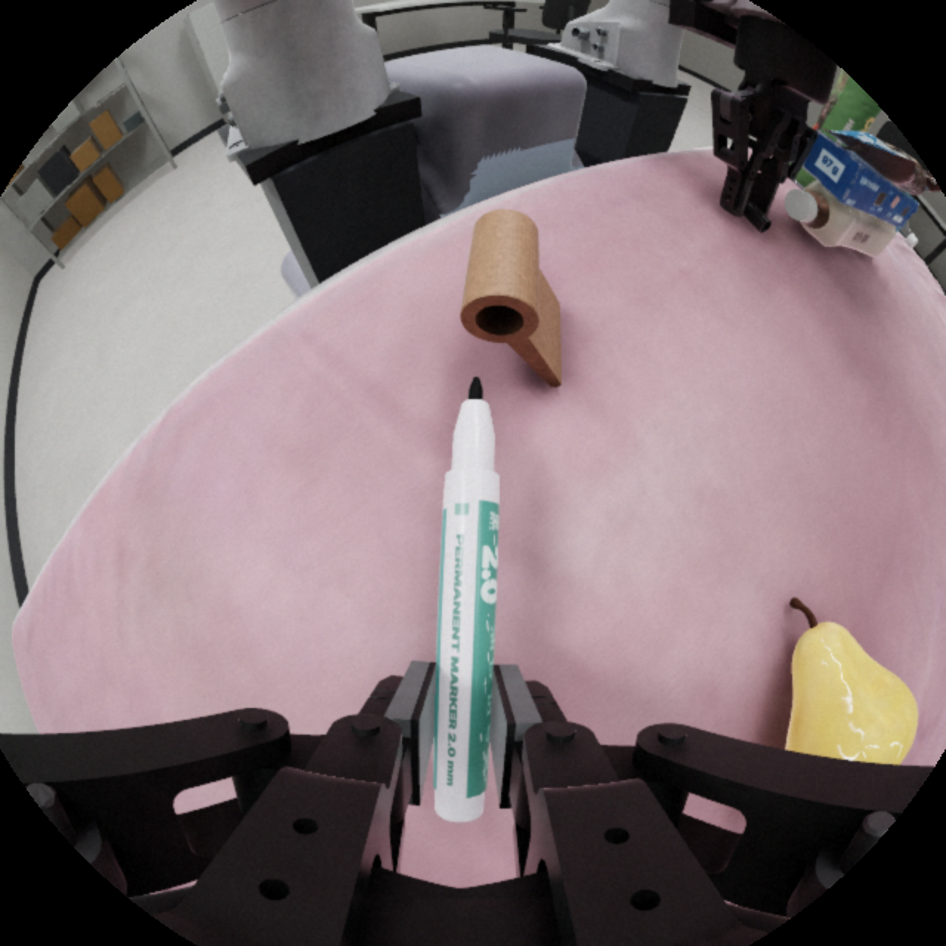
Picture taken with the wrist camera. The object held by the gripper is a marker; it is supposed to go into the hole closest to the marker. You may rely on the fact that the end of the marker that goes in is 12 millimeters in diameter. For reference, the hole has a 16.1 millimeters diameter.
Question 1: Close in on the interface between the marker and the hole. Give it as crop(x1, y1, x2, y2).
crop(320, 270, 610, 560)
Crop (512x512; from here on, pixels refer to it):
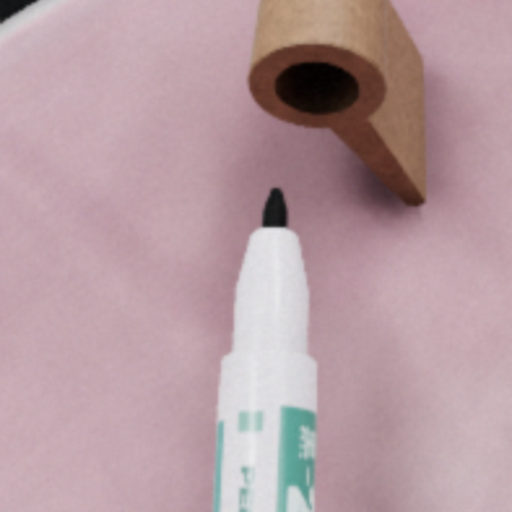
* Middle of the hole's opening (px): (316, 89)
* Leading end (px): (276, 190)
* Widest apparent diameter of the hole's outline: 85 px
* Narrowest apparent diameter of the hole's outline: 52 px
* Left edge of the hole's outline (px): (274, 85)
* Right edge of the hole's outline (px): (359, 93)
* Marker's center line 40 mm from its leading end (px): (267, 417)
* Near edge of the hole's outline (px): (320, 62)
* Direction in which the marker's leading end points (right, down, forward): [0.04, -0.96, 0.26]
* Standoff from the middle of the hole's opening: 22 mm
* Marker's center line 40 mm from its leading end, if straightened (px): (253, 416)
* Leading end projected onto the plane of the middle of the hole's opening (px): (286, 94)

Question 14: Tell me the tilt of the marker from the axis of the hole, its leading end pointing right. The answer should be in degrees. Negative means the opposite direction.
-3.1

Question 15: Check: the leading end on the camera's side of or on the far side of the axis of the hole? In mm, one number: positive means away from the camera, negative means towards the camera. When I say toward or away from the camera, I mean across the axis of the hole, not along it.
2
